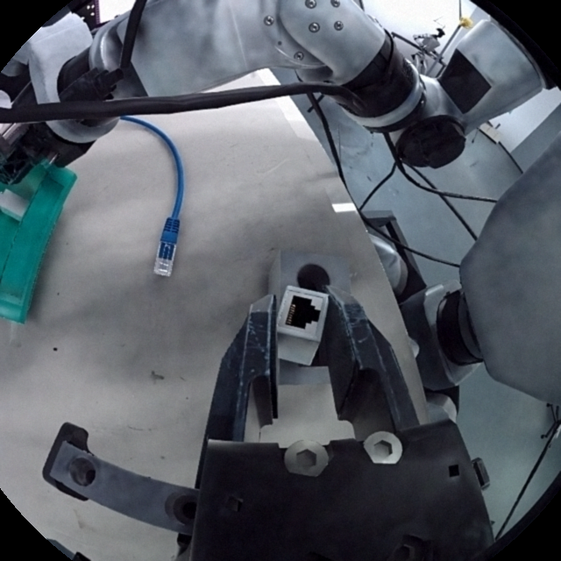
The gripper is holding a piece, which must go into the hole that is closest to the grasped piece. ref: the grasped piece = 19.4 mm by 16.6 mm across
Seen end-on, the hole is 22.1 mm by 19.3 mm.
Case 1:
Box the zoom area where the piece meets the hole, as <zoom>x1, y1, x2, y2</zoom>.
<zoom>220, 280, 390, 450</zoom>
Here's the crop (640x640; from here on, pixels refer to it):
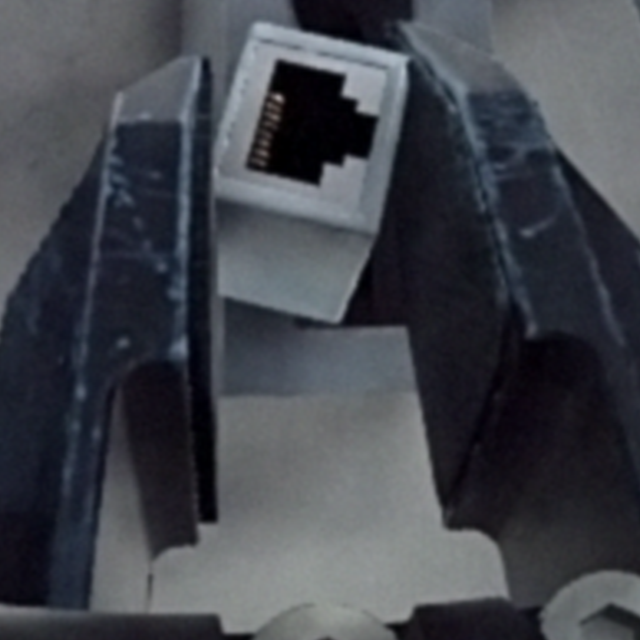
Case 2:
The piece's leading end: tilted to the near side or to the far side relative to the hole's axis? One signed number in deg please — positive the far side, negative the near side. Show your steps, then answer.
Leading end at [292, 239]
30 mm back along its center line: [308, 143]
If it were straight, that would be at [378, 209]
The difference has a component of 43.3 px to the near side
At about 9.54 px/mm, that's 43.3 / 9.54 = 4.5 mm
Its back end leans asin(4.5 / 30) = 9° that way, so its leading end points to the far side
=> 9
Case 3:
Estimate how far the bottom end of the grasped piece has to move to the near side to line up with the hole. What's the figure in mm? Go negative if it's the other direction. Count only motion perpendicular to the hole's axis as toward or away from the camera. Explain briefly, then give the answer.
Leading end at [292, 239], hole at [361, 248]
Gap along the axis ≈ 5.7 mm
Pushed straight in, it lands at [280, 243]
Its miss has a component of 76.5 px to the near side
Scale that way ≈ 6.99 px/mm
Offset = 76.5 / 6.99 = 10.9 mm
=> -10.9
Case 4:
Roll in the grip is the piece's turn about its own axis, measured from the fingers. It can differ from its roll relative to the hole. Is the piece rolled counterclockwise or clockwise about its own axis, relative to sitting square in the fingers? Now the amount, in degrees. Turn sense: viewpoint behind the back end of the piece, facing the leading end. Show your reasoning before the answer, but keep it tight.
Across its leading end, its midline runs from [229, 223] to [355, 254]
Square in the fingers, that would run from [227, 240] to [356, 237]
So it's rolled about 16° clockwise
=> clockwise, 16°
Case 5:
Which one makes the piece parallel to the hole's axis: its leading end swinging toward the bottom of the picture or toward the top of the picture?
up
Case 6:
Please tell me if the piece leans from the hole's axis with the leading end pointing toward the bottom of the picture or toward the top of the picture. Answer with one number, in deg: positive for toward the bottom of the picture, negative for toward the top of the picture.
16
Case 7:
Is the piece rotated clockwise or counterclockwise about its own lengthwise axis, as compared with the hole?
clockwise
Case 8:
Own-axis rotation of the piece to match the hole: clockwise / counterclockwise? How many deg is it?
counterclockwise, 16°
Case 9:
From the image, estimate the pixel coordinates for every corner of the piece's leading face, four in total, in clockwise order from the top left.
[249, 157], [370, 186], [338, 325], [209, 293]
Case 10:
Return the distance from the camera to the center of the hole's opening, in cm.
12.6 cm
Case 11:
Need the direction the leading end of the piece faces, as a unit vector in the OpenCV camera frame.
[0.01, 0.55, 0.84]
